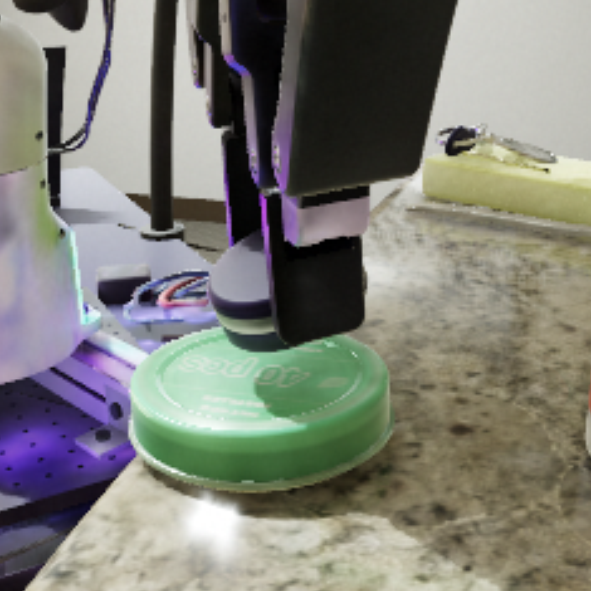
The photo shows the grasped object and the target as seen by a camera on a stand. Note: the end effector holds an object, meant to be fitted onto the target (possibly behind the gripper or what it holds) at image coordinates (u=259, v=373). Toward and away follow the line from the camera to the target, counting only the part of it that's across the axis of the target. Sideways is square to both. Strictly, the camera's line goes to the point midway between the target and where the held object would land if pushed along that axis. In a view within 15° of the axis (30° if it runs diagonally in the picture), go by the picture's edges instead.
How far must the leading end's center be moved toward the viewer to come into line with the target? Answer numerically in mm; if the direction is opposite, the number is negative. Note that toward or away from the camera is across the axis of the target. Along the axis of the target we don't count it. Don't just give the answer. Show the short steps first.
Leading end at (295, 303), target at (259, 373)
Gap along the axis ≈ 18.0 mm
Pushed straight on, it lands at (296, 368)
Its miss has a component of 4.2 px away from the viewer
Scale that way ≈ 1.59 px/mm
Offset = 4.2 / 1.59 = 2.6 mm
Answer: 2.6

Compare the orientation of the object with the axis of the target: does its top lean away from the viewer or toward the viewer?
Toward

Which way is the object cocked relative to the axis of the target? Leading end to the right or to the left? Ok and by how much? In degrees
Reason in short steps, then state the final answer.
Leading end at (295, 303)
10 mm back along its center line: (282, 271)
If it were straight, that would be at (295, 265)
The difference has a component of 12.9 px to the left
At about 3.9 px/mm, that's 12.9 / 3.9 = 3.3 mm
Its top leans asin(3.3 / 10) = 19° that way, so its leading end points to the right
Answer: 19° right

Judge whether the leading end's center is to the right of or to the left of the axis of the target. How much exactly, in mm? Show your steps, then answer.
Leading end at (295, 303), target at (259, 373)
Gap along the axis ≈ 18.0 mm
Pushed straight on, it lands at (296, 368)
Its miss has a component of 37.7 px to the right
Scale that way ≈ 3.73 px/mm
Offset = 37.7 / 3.73 = 10.1 mm
Answer: 10.1 mm right
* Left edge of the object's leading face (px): (224, 327)
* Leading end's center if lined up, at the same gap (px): (256, 307)
